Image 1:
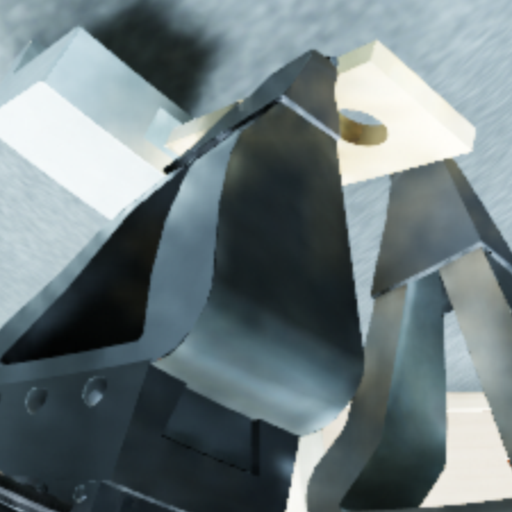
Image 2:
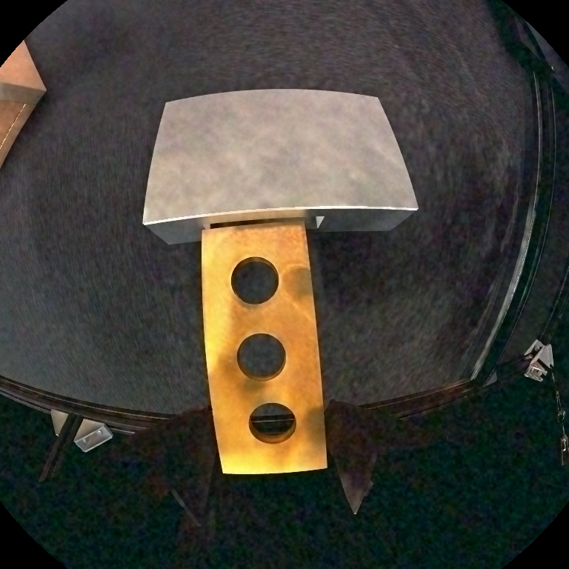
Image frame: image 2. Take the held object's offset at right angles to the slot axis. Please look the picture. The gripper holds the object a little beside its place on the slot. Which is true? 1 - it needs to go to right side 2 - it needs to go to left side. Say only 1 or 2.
1
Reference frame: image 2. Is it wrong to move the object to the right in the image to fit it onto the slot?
No
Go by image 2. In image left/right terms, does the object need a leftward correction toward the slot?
No
